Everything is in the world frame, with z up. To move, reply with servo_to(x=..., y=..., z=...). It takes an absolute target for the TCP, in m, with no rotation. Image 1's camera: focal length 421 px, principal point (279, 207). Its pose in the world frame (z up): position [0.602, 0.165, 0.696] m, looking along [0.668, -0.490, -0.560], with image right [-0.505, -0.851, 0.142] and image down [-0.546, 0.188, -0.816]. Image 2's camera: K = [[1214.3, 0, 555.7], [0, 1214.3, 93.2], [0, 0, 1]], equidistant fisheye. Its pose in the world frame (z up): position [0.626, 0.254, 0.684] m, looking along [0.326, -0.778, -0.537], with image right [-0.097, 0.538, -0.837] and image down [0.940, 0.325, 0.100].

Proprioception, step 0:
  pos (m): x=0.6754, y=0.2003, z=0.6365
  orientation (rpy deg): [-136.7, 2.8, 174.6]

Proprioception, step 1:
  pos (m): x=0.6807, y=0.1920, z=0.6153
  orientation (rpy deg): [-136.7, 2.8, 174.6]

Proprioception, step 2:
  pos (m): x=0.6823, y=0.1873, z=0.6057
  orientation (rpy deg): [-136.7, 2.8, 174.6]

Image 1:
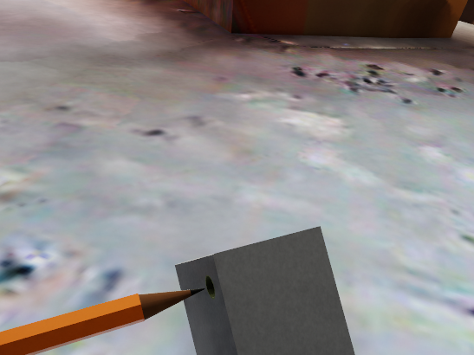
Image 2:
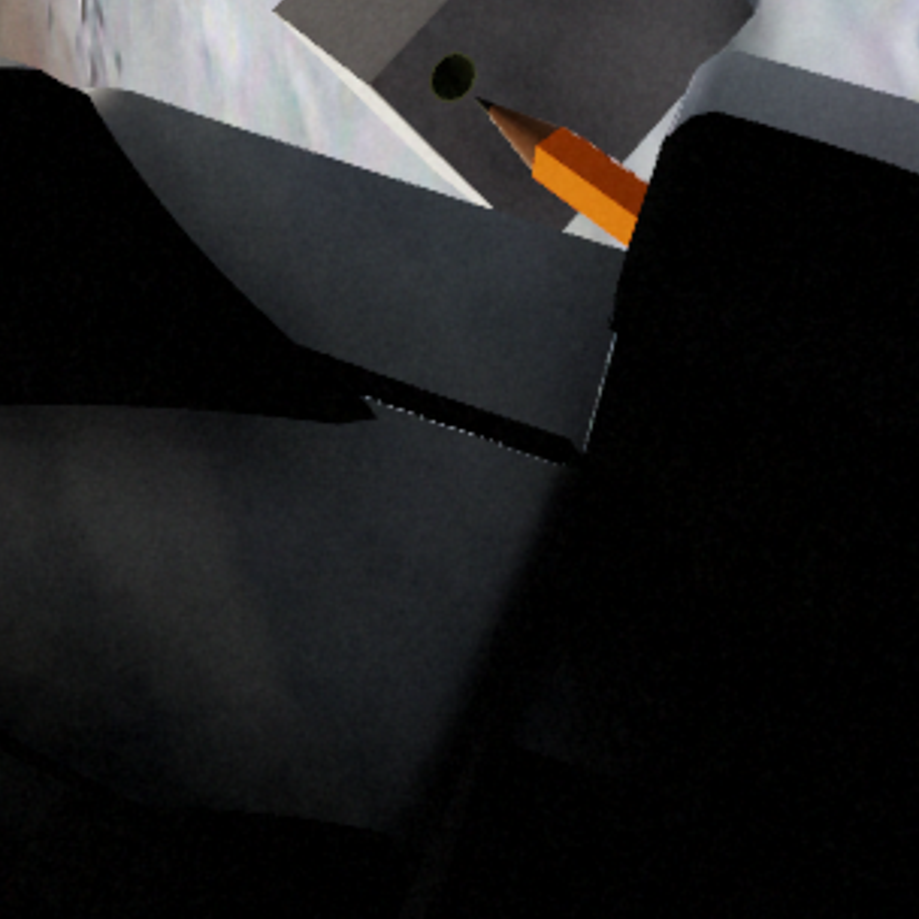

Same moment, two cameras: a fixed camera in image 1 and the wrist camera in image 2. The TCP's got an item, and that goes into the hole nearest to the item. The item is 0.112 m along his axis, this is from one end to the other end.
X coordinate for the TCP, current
0.6823 m

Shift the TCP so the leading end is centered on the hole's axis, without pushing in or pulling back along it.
servo_to(x=0.6793, y=0.1873, z=0.6091)

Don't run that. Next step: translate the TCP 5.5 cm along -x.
servo_to(x=0.6273, y=0.1873, z=0.6057)
